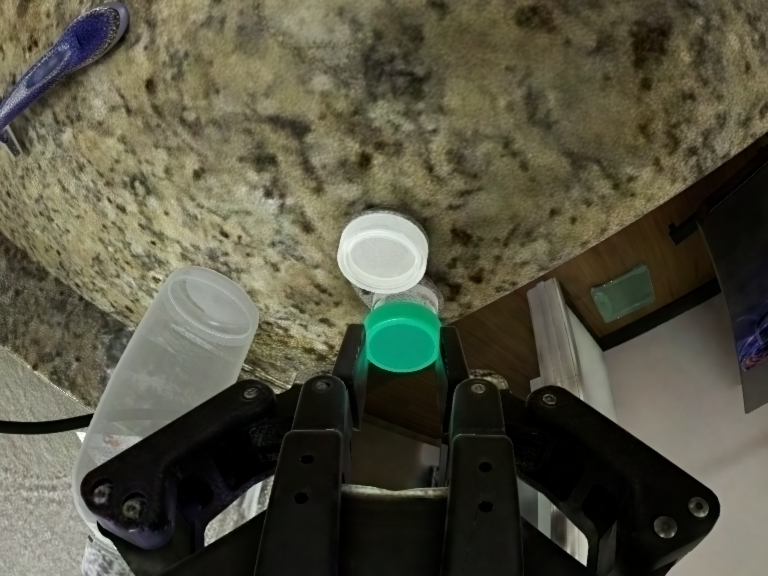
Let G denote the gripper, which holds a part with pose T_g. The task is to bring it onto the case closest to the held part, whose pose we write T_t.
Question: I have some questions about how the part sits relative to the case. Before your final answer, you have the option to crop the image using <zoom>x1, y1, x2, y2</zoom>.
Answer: <zoom>340, 250, 460, 370</zoom>
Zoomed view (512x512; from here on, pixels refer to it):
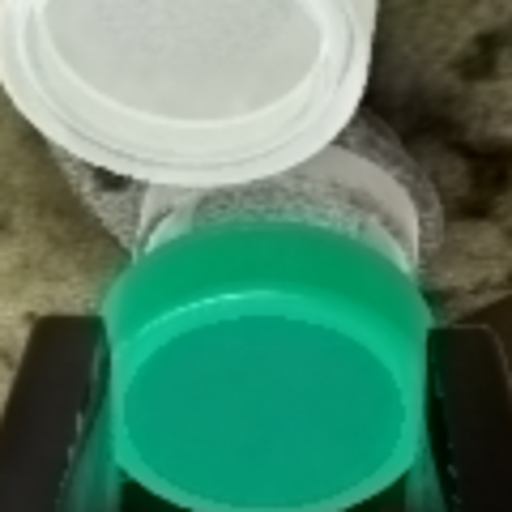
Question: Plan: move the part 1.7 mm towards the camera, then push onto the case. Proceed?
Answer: Not yet. That move goes the wrong way. Tilt the part's back end 3.1° left and 12.3° away from the camera, pivoting on its leading end. Move the part 1.7 mm away from the camera. Then slide it straight on.
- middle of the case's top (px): (275, 274)
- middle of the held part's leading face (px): (265, 350)
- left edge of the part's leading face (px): (94, 339)
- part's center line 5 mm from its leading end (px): (264, 389)
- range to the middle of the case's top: 13.8 cm
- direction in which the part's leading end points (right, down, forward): [0.06, -0.59, 0.80]
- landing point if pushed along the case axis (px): (273, 263)
